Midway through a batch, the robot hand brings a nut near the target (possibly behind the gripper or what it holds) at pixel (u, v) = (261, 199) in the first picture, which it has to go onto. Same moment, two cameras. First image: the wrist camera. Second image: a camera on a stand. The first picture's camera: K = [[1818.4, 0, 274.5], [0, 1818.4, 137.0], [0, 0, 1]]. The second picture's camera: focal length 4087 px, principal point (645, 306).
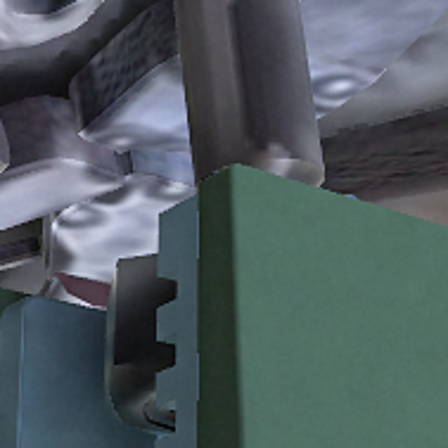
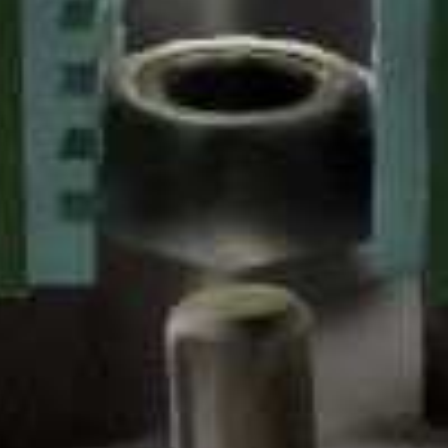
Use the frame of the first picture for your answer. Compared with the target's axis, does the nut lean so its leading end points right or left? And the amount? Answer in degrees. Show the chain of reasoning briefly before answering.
Leading end at (237, 290)
10 mm back along its center line: (236, 436)
If it were straight, that would be at (254, 436)
The difference has a component of 18.5 px left
At about 15.41 px/mm, that's 18.5 / 15.41 = 1.2 mm
Its rear end leans asin(1.2 / 10) = 7° that way, so its leading end points right
Final answer: right, 7°

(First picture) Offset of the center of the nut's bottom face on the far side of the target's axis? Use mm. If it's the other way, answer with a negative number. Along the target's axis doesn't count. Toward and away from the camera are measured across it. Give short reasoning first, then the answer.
The first picture: leading end at (237, 290), target at (261, 199)
The second picture: leading end at (236, 208), target at (239, 300)
Let g be the gap along the axis, d the offset away from the first picture's camera, and s the offset to the right in the first picture
s ≈ -2.4 mm
In the first picture it looks 5.9 mm out along the axis: 0.93 g + 0.36 d = 5.9
In the second picture it looks 0.1 mm across the axis (right is positive): 0.8 d - 0.6 s = 0.1
Solving: g = 7.0 mm, d = -1.7 mm
Final answer: -1.7

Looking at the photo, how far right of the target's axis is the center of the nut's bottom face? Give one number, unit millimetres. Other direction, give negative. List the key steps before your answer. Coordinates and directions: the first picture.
Leading end at (237, 290), target at (261, 199)
Gap along the axis ≈ 6.9 mm
Pushed straight on, it lands at (225, 195)
Its miss has a component of 35.3 px left
Scale that way ≈ 14.48 px/mm
Offset = 35.3 / 14.48 = 2.4 mm
Final answer: -2.4
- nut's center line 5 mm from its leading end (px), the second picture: (236, 134)
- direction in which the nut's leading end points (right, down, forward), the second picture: [-0.04, 0.91, 0.41]
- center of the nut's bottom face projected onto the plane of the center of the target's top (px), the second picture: (242, 314)
